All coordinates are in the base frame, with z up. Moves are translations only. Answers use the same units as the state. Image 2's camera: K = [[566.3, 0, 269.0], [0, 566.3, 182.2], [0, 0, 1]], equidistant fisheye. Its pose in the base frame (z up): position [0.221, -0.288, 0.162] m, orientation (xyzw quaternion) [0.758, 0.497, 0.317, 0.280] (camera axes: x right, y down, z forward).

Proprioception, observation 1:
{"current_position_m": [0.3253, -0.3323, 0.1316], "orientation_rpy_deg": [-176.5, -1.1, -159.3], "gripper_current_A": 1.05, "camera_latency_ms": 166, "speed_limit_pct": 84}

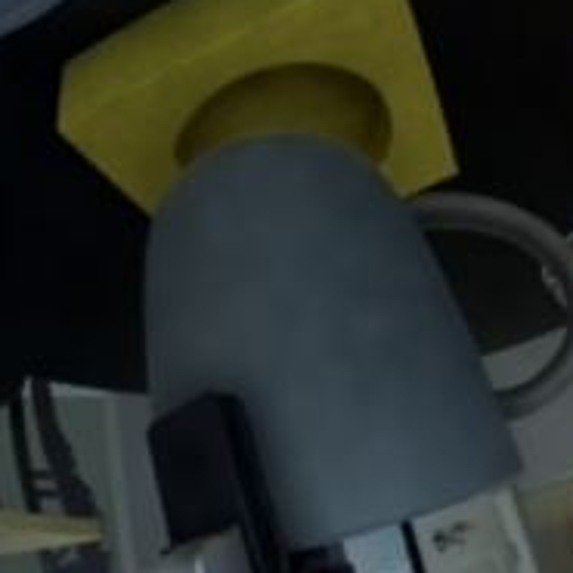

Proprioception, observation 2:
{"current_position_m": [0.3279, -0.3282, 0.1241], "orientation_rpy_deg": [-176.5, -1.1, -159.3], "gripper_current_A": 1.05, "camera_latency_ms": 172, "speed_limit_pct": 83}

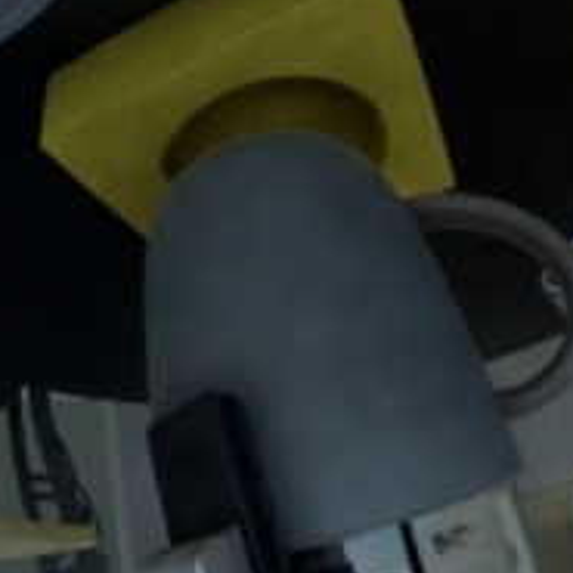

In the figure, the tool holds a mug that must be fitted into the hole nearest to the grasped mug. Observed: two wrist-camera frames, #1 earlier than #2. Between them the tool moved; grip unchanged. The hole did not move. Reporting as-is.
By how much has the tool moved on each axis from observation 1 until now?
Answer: [0.0026, 0.0041, -0.0075]
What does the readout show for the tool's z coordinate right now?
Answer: 0.1241 m
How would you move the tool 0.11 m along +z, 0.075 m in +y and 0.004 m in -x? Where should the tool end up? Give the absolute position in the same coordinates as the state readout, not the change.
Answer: [0.3239, -0.2532, 0.2341]
